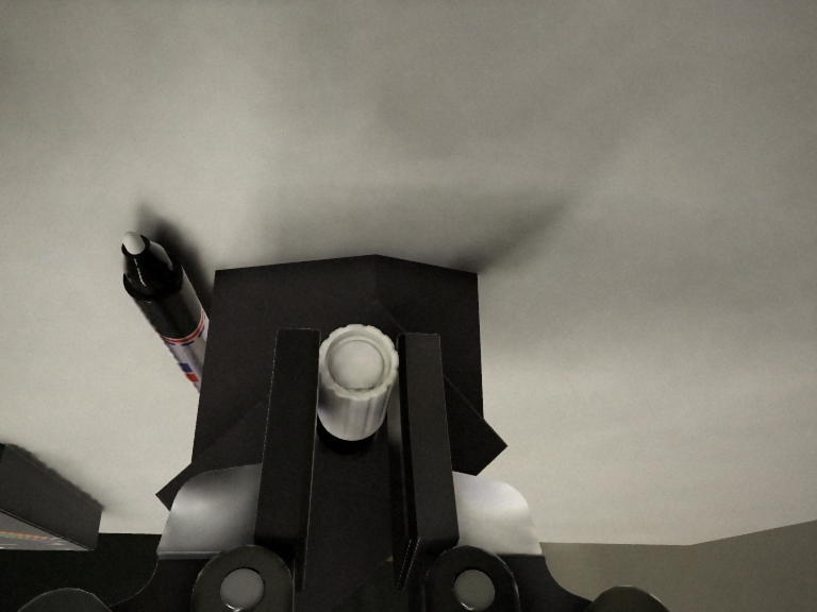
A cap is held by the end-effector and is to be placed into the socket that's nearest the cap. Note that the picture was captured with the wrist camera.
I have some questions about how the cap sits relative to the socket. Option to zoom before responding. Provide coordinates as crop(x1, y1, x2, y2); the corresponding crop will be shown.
crop(290, 310, 480, 500)
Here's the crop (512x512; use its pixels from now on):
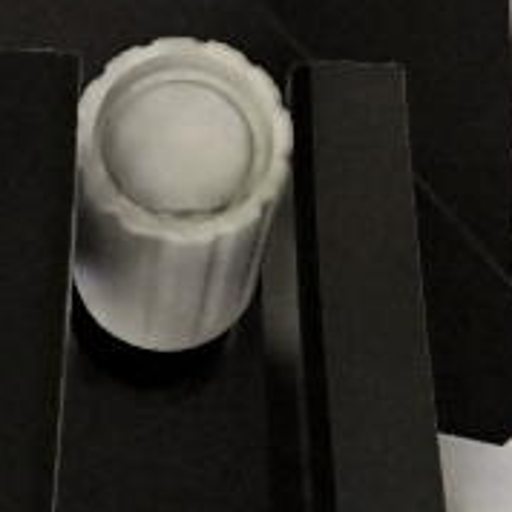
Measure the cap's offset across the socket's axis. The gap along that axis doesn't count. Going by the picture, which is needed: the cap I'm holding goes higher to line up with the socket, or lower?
lower
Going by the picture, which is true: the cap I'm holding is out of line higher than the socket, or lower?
higher
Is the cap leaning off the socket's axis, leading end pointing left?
Yes
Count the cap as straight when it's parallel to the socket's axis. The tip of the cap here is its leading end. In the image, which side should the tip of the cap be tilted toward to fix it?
Right
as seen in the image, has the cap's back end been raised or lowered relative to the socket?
it's been raised.
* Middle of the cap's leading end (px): [166, 259]
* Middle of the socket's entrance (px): [147, 315]
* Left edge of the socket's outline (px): [55, 315]
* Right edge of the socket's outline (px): [239, 315]
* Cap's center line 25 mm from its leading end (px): [182, 150]
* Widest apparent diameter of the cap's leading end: 188 px
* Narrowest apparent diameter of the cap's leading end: 180 px
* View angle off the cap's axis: 15°
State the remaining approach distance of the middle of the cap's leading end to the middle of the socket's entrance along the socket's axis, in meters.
Hard to tell from nearly end-on: roughly 0.0040 to 0.0200 m. A look from the side would settle it.
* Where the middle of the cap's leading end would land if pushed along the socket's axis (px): [168, 256]
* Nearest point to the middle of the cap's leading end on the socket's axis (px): [143, 324]
